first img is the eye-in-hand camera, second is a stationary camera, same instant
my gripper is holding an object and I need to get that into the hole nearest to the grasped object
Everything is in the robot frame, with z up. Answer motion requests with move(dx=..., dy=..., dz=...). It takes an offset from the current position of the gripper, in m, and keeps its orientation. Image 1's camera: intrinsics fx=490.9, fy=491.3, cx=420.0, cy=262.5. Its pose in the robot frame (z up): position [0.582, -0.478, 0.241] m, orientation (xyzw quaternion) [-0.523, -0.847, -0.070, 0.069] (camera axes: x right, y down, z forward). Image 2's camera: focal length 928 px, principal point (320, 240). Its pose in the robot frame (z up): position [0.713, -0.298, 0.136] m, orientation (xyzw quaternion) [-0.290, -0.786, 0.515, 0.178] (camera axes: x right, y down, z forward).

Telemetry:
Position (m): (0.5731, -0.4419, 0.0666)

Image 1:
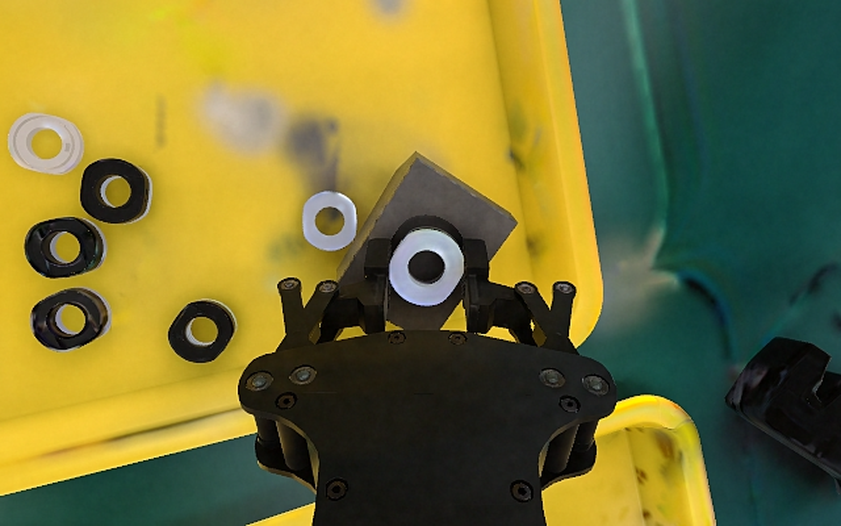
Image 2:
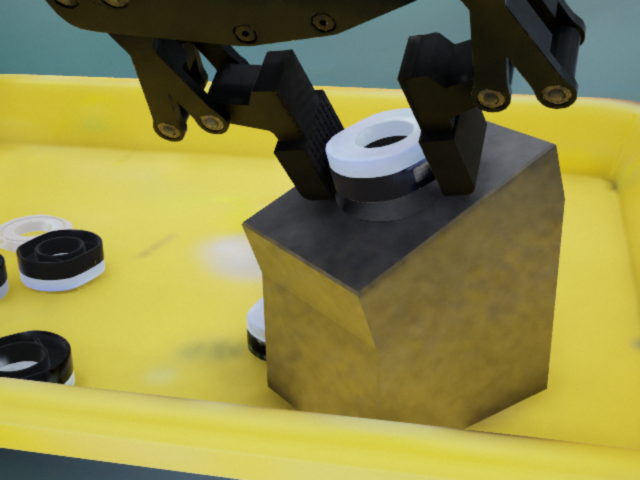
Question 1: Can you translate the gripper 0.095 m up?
move(dx=0.0000, dy=0.0000, dz=0.0950)
